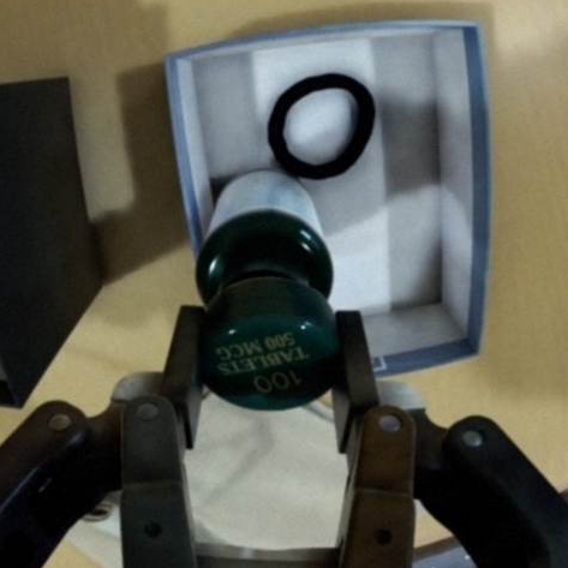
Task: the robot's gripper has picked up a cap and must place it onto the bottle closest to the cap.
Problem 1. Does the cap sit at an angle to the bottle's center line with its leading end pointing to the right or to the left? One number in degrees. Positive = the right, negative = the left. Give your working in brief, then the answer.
Leading end at [269, 327]
10 mm back along its center line: [269, 352]
If it were straight, that would be at [269, 345]
The difference has a component of 0.1 px to the left
At about 3.58 px/mm, that's 0.1 / 3.58 = 0.0 mm
Its rear end leans asin(0.0 / 10) = 0° that way
=> 0
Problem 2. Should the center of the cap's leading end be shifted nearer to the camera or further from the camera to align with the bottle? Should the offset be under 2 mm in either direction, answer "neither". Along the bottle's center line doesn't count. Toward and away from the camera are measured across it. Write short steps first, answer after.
Leading end at [269, 327], bottle at [263, 314]
Gap along the axis ≈ 8.2 mm
Pushed straight on, it lands at [269, 313]
Its miss has a component of 1.0 px nearer to the camera
Scale that way ≈ 2.77 px/mm
Offset = 1.0 / 2.77 = 0.4 mm
=> neither
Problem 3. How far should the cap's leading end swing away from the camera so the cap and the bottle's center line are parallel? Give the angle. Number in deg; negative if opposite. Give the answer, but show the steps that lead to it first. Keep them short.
If it were straight, the cap would be seen about 31° from end-on
It's seen about 45° from end-on
Its rear end leans 45 - 31 = 14° further from the camera, so its leading end points nearer to the camera
=> 14
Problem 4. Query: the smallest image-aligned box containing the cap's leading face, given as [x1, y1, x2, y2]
[203, 275, 336, 369]
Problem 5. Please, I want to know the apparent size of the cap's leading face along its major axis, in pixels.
133
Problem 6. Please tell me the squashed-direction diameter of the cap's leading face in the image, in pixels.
94
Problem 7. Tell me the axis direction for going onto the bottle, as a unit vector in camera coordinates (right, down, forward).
[-0.04, -0.31, 0.95]
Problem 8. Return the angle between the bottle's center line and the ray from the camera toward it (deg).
30
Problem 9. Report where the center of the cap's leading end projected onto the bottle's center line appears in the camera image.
[263, 328]
